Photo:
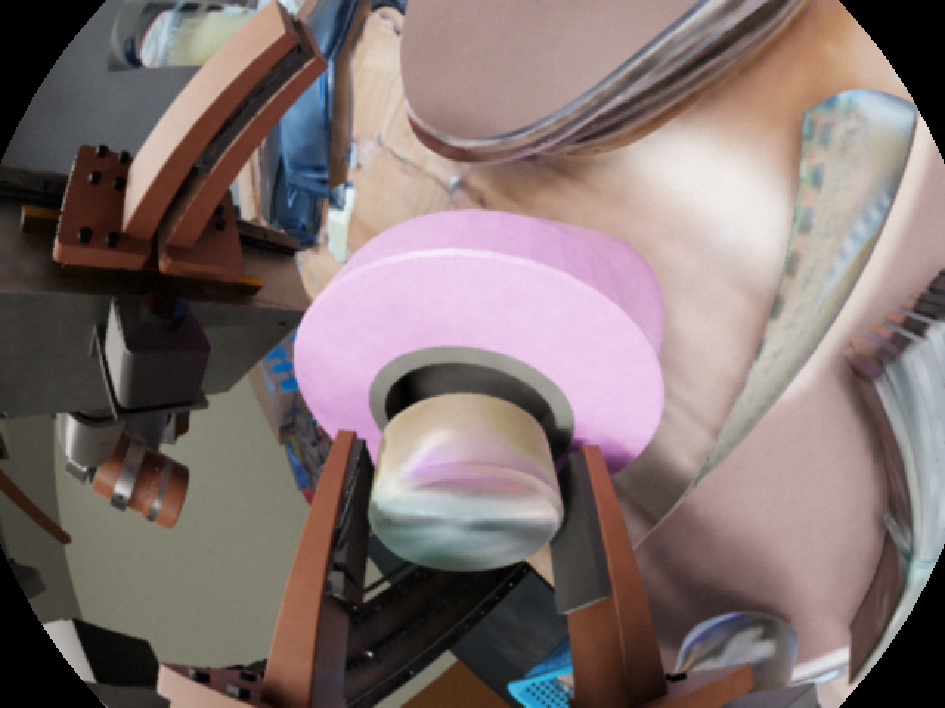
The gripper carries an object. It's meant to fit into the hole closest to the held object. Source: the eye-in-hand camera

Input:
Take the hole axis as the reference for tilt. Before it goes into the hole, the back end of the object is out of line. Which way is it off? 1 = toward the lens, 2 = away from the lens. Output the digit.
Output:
1

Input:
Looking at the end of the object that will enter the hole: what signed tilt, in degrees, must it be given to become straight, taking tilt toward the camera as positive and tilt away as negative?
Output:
12.4°
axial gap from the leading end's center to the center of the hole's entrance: 9.5 mm
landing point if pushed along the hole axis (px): (469, 435)
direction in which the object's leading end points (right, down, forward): [-0.03, -0.52, 0.85]
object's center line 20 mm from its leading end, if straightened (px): (451, 531)
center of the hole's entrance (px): (469, 428)

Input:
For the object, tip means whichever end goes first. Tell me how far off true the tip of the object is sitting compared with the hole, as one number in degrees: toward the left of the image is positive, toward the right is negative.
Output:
8.8°

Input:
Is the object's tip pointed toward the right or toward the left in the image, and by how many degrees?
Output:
Toward the left, 8.8°

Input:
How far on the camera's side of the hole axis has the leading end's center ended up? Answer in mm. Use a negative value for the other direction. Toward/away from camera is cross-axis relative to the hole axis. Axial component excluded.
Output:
-3.4

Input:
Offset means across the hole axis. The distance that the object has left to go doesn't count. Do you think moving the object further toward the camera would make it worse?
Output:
No

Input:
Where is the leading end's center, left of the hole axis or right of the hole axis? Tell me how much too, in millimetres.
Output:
right, 0.4 mm
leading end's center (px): (464, 463)
